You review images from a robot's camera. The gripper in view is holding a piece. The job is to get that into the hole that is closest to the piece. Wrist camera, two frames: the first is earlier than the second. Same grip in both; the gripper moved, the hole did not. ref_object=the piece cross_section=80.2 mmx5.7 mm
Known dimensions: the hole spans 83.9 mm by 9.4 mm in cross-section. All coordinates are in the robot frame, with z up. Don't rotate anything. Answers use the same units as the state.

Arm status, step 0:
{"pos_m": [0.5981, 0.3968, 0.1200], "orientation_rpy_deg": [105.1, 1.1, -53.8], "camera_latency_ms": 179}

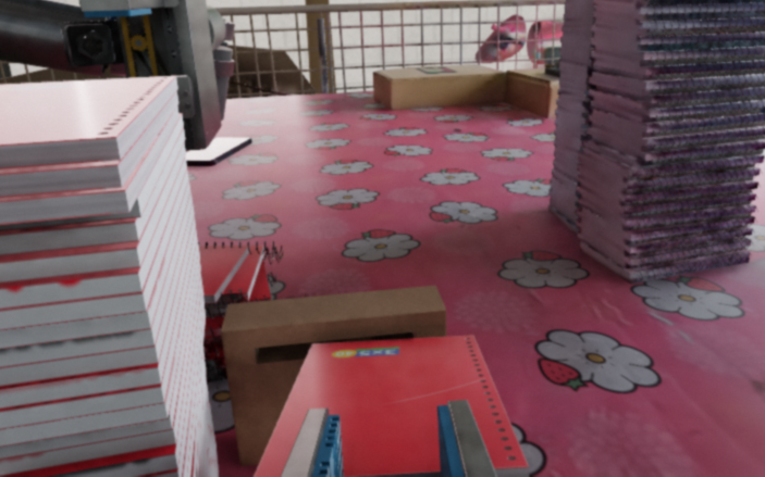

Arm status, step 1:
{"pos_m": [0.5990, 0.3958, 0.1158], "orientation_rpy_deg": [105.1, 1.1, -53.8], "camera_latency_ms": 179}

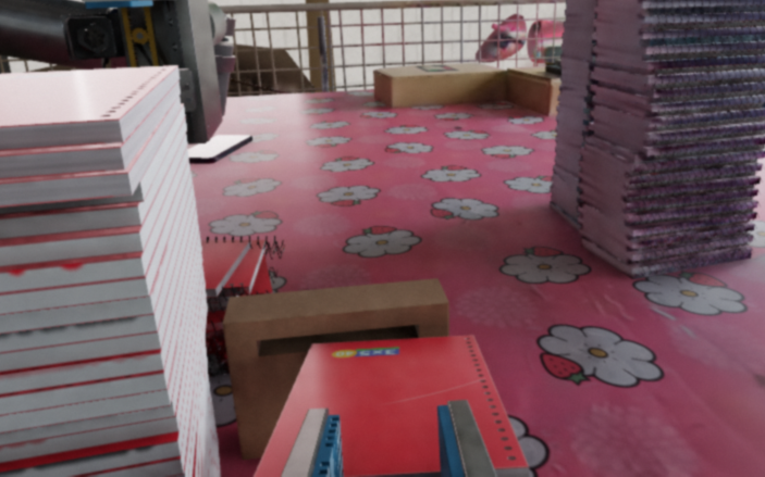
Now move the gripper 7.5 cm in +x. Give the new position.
[0.6740, 0.3958, 0.1158]
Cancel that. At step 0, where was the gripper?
[0.5981, 0.3968, 0.1200]
